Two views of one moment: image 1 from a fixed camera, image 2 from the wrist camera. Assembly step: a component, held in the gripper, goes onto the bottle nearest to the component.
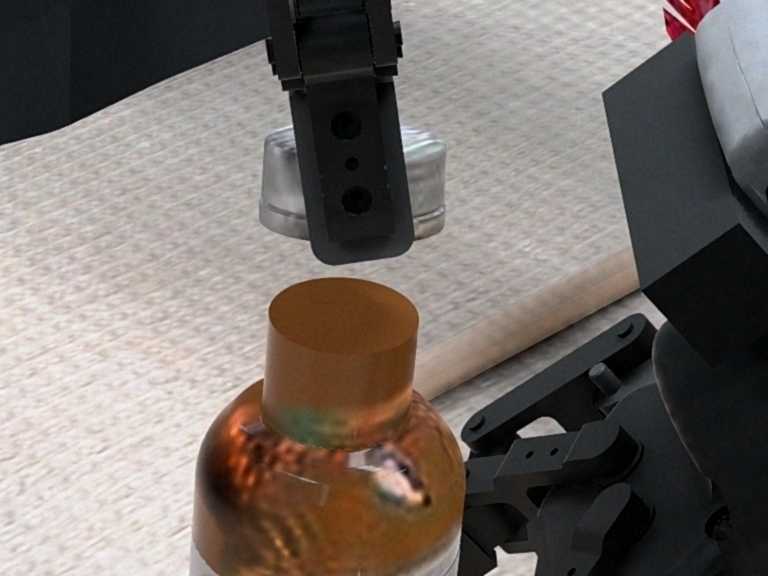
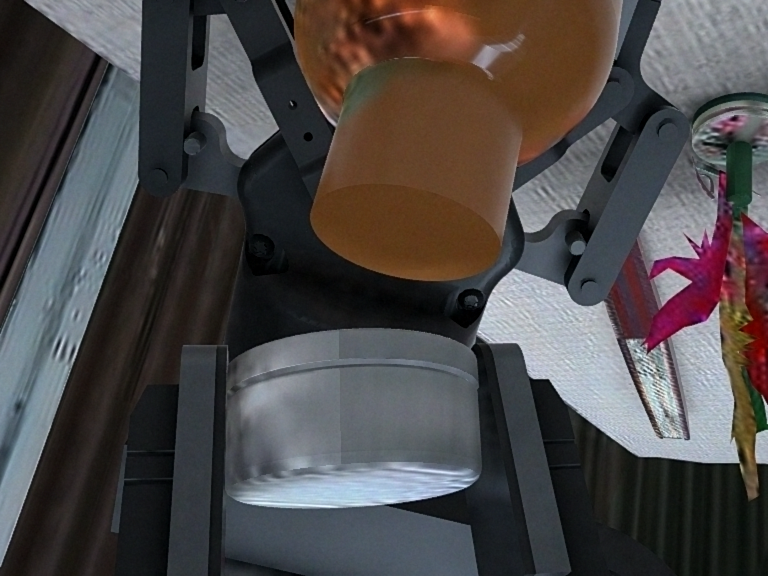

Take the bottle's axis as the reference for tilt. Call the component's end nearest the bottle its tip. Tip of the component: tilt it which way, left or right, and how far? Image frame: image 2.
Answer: 15° to the right
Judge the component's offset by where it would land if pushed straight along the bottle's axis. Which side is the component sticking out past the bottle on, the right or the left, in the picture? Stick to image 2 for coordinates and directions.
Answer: left
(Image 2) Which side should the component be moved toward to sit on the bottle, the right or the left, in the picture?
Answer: right
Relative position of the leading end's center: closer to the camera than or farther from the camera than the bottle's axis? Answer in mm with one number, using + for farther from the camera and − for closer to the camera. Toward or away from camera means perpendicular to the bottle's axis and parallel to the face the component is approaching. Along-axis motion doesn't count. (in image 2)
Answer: 0
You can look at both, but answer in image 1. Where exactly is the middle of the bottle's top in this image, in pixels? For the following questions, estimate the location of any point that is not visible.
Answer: (343, 315)
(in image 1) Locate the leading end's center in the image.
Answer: (351, 222)
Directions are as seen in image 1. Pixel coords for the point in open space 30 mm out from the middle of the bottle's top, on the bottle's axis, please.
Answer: (351, 197)
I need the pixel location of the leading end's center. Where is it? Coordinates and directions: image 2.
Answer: (351, 371)
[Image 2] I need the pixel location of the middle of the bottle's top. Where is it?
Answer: (404, 237)
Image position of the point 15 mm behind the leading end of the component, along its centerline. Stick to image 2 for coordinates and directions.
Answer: (356, 463)
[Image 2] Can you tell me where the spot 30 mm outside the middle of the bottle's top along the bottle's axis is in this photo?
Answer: (371, 399)
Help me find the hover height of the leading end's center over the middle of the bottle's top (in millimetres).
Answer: 26 mm
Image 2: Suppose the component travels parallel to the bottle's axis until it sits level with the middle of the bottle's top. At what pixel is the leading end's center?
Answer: (381, 232)
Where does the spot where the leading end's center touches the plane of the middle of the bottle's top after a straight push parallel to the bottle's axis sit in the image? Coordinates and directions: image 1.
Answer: (345, 324)
